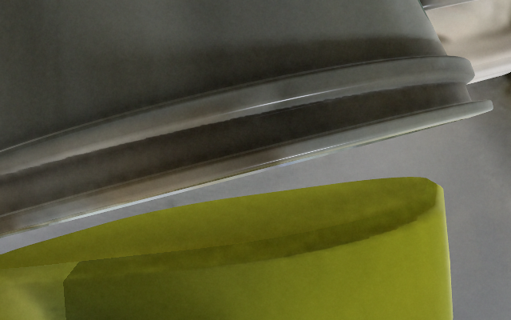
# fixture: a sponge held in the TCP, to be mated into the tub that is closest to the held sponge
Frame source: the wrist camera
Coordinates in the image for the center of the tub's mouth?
[216, 179]
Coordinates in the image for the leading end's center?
[221, 212]
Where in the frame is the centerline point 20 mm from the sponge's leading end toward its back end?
[237, 308]
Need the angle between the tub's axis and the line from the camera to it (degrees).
89 degrees
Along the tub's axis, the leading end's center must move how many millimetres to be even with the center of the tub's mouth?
7.2 mm
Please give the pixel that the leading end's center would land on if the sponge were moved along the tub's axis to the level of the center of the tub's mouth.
[212, 179]
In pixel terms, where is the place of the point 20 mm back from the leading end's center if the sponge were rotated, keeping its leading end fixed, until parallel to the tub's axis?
[246, 307]
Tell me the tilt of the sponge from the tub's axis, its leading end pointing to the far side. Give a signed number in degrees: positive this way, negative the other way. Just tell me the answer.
-2
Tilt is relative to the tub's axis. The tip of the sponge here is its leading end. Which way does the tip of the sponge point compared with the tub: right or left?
Right
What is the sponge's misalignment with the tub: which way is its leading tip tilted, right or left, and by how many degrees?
Right, 5 degrees
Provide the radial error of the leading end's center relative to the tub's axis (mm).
22.3 mm
